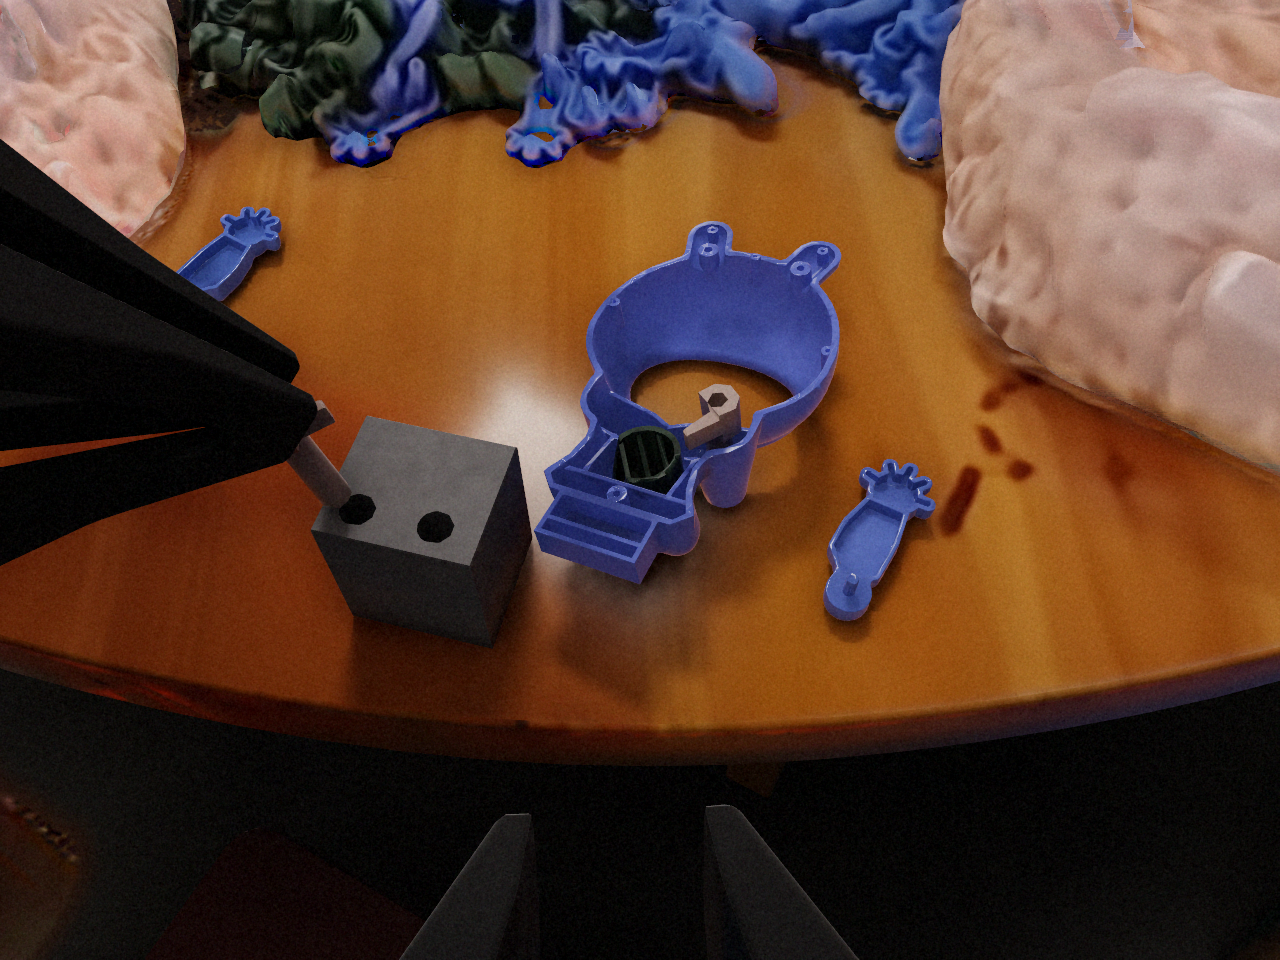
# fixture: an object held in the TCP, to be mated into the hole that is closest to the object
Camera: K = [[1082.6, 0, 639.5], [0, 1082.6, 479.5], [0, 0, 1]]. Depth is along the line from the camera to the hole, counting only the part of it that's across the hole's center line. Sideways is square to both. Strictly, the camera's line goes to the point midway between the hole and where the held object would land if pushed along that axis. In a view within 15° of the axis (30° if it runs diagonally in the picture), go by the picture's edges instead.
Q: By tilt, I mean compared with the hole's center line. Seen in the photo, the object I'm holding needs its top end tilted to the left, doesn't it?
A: No
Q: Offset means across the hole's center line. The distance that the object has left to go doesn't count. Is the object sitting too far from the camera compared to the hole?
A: Yes
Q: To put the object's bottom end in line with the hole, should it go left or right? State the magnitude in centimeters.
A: right, 0.27 cm
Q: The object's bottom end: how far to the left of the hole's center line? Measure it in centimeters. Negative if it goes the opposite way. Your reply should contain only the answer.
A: 0.27
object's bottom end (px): [336, 495]
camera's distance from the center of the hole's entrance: 22.9 cm
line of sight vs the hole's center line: 35°
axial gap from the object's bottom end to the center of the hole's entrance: 0.34 cm
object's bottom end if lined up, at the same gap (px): [353, 500]
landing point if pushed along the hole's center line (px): [340, 504]
